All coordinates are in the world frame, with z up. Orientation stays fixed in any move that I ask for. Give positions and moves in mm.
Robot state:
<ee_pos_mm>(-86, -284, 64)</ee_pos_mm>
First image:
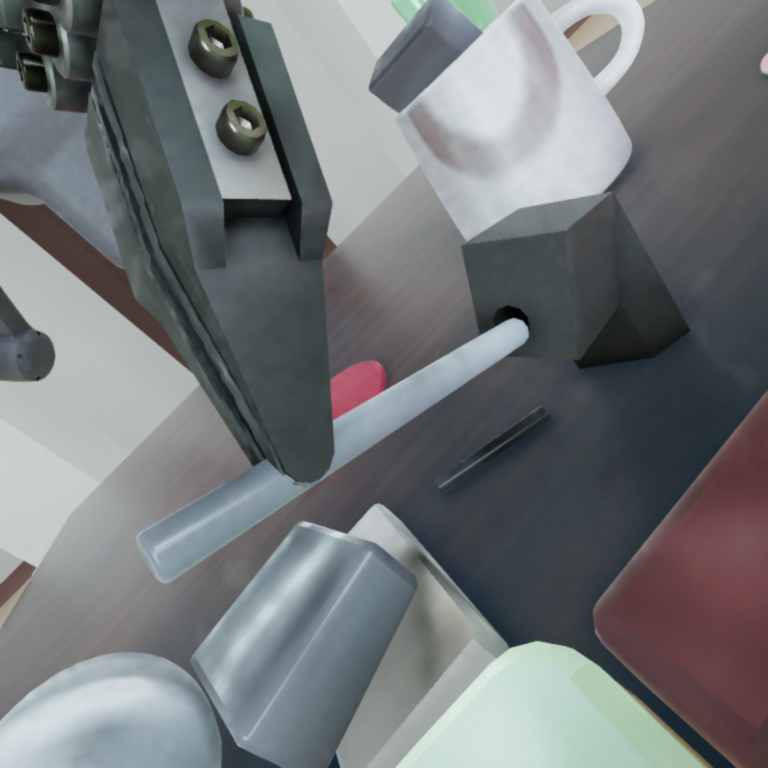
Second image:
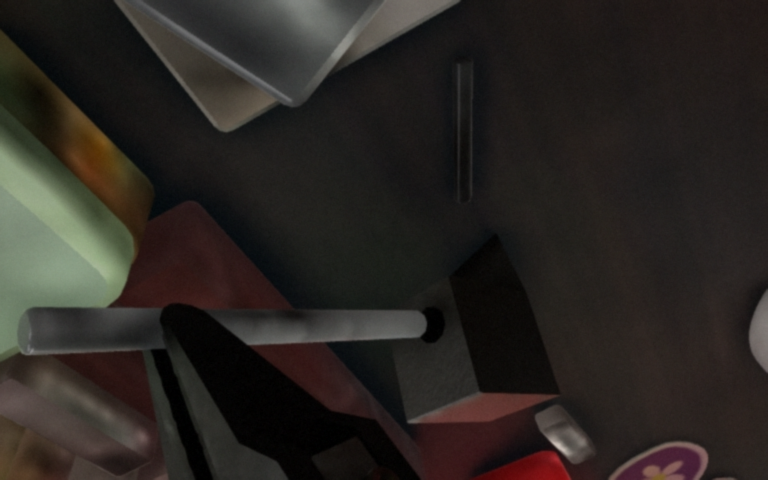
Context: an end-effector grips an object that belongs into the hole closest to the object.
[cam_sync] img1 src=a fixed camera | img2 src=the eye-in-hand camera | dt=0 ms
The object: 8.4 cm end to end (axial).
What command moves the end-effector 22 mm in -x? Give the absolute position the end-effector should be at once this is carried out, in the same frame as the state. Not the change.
(-108, -284, 64)
